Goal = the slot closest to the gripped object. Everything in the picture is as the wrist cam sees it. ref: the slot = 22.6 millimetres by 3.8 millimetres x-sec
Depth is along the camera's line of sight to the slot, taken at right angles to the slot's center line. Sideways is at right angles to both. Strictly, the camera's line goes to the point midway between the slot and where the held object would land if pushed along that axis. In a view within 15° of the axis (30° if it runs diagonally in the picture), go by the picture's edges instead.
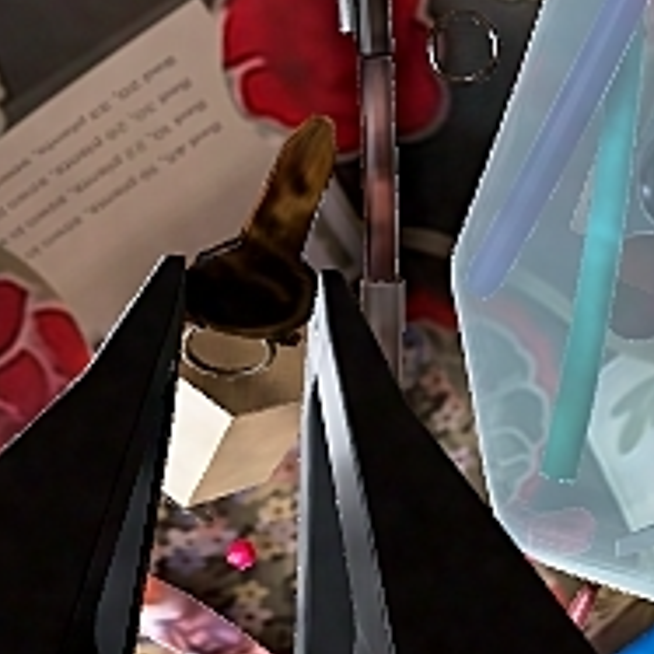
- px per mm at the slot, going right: 5.7
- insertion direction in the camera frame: [-0.22, 0.58, 0.78]

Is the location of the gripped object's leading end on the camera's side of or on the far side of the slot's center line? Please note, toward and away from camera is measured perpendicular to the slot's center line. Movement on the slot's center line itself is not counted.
camera's side

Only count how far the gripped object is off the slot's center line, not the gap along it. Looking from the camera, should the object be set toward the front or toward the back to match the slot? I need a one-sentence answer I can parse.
It should be set toward the back.
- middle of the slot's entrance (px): (241, 327)

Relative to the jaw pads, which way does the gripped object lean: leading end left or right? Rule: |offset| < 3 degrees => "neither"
left
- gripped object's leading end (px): (216, 374)
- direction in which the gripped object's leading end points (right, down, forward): [-0.22, 0.60, 0.77]

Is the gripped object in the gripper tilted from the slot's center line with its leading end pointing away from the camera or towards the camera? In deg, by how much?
1.1 degrees towards

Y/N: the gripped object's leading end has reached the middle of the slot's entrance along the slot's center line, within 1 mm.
yes
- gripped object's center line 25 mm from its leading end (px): (256, 279)

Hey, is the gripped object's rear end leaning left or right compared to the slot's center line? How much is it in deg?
0.8 degrees left

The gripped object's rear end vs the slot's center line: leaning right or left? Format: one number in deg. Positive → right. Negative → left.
-0.8
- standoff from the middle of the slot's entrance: 0.5 mm
